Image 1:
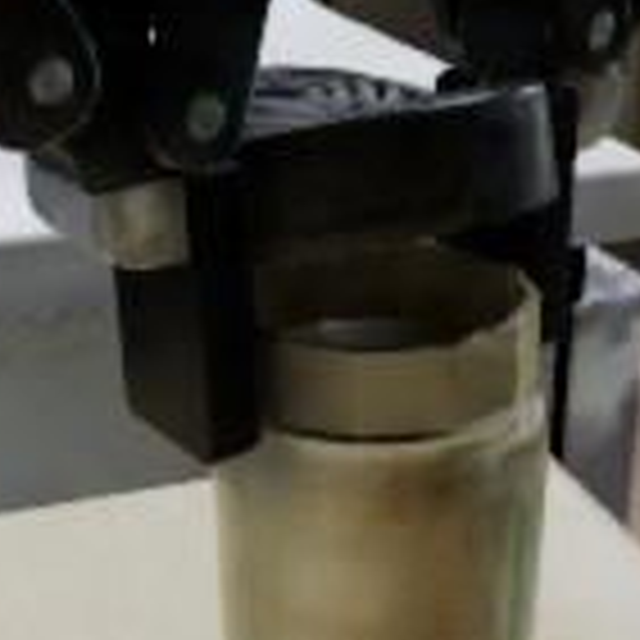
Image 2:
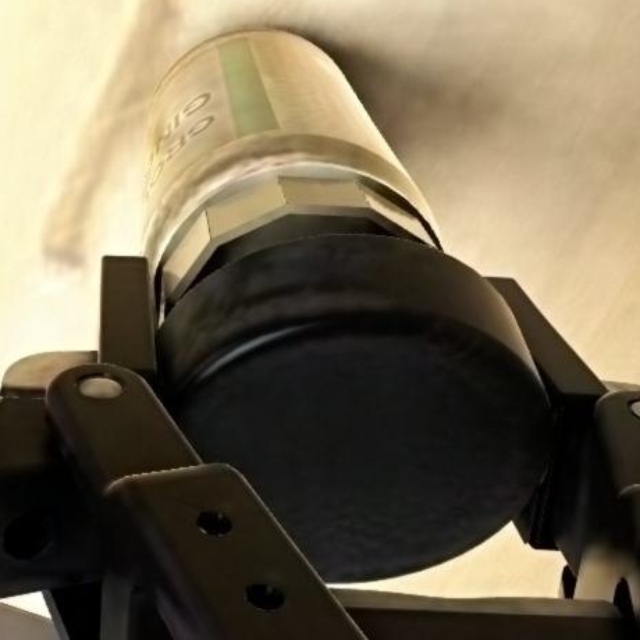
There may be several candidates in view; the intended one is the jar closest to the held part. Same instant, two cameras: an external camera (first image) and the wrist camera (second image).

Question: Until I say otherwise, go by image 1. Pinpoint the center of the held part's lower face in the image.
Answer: (372, 233)

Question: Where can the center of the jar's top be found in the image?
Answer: (377, 289)

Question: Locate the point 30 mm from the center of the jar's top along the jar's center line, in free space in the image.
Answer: (378, 59)

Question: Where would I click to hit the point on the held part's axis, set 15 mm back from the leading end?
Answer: (352, 116)

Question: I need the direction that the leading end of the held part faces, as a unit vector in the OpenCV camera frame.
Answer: [0.18, 0.95, 0.26]

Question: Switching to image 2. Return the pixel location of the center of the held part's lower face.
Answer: (330, 375)

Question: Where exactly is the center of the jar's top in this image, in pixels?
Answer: (312, 346)

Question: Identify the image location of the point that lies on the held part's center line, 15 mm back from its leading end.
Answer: (348, 465)

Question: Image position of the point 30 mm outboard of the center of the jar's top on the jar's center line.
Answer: (354, 476)

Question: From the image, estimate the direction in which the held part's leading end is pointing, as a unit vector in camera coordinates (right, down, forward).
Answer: [0.02, -0.54, 0.84]

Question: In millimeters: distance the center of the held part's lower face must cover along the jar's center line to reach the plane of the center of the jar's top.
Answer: 8.0 mm

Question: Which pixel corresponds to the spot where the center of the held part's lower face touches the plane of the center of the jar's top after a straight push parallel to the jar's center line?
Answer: (320, 345)

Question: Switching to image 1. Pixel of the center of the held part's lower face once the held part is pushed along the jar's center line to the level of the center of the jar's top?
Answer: (371, 292)

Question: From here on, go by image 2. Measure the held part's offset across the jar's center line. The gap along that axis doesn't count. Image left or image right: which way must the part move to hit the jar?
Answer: Image left

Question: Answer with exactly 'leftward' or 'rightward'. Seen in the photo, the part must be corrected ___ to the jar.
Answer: leftward

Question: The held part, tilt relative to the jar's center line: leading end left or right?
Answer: right

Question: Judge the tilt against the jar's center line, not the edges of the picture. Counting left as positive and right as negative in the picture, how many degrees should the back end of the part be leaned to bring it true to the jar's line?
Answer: -5.0°

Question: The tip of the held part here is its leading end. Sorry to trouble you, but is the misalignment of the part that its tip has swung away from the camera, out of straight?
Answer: No
